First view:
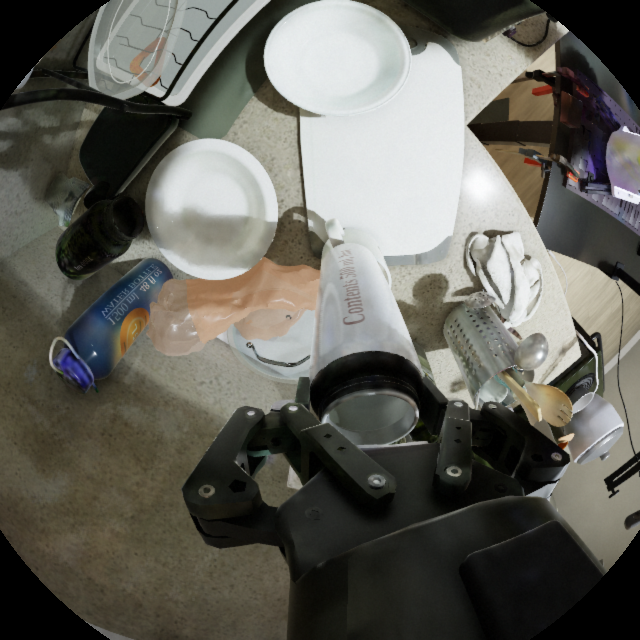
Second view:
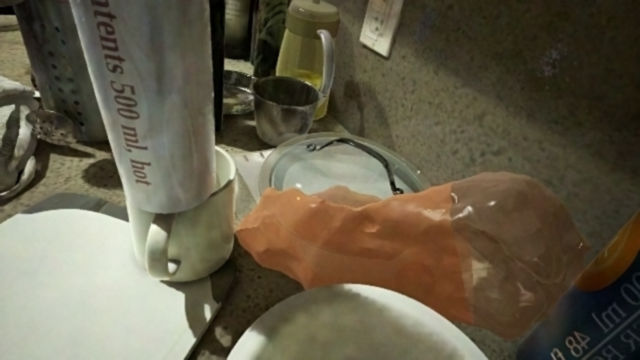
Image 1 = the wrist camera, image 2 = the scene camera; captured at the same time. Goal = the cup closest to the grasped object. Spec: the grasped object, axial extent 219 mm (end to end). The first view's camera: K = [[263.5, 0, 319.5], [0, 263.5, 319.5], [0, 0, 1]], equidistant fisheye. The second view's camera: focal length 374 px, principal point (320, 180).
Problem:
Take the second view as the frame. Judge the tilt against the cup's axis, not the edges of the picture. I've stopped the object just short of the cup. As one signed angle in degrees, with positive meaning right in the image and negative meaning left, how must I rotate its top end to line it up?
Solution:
3°
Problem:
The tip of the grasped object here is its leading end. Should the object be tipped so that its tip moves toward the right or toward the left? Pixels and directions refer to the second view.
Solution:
Its tip should move toward the left.
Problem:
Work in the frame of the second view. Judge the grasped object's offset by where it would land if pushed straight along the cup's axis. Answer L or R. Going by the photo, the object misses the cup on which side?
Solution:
L
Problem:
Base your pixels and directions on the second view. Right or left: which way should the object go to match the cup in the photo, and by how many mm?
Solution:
Right, 8.3 mm
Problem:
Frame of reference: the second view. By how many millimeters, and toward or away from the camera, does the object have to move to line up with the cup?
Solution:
23.7 mm away from the camera.
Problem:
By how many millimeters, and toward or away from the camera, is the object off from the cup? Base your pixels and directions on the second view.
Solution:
23.7 mm toward the camera.
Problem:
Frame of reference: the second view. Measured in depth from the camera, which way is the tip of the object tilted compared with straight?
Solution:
Away from the camera
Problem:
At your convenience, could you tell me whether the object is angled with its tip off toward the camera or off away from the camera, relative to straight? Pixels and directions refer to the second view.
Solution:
Away
